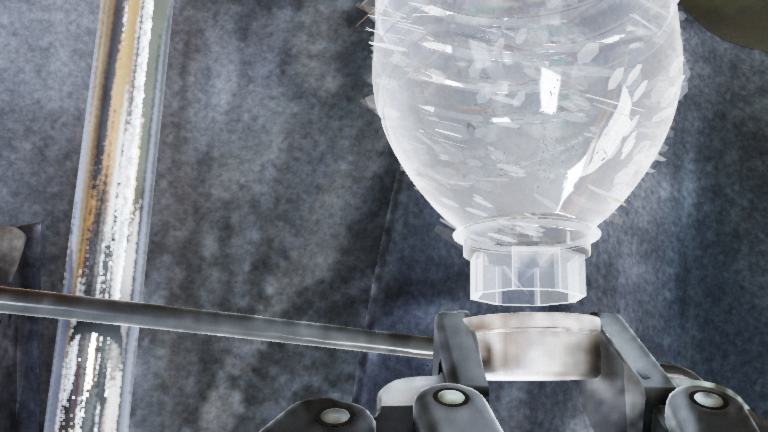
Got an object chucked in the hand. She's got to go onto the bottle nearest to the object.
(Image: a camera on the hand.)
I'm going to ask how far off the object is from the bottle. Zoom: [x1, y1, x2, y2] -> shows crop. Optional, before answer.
[400, 220, 600, 420]
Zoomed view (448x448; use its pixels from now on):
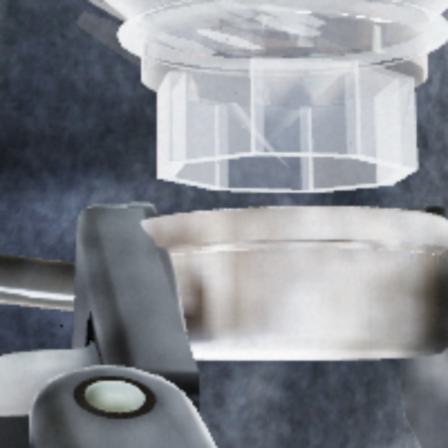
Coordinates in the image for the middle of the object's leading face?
(288,223)
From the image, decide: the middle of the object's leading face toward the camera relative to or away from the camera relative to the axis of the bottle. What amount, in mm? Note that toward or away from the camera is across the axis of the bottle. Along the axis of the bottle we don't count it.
Away, 7.0 mm
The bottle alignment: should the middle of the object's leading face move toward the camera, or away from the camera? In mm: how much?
Toward, 7.0 mm
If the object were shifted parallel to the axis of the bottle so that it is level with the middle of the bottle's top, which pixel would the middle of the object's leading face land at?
(288,185)
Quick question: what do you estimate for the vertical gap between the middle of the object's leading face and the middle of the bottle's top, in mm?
3.5 mm
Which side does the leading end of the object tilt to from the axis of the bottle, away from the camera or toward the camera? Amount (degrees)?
Toward, 2°
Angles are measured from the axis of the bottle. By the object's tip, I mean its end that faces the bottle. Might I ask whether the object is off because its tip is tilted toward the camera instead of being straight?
Yes
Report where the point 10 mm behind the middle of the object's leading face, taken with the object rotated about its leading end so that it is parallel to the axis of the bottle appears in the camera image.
(291,333)
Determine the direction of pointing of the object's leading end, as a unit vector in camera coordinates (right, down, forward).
[0.00, -0.97, 0.24]
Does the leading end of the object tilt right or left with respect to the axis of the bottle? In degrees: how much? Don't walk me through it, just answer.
Left, 1°
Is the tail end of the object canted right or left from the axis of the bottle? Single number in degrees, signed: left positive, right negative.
-1
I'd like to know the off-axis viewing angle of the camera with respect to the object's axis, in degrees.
84°
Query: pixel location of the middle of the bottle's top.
(284,173)
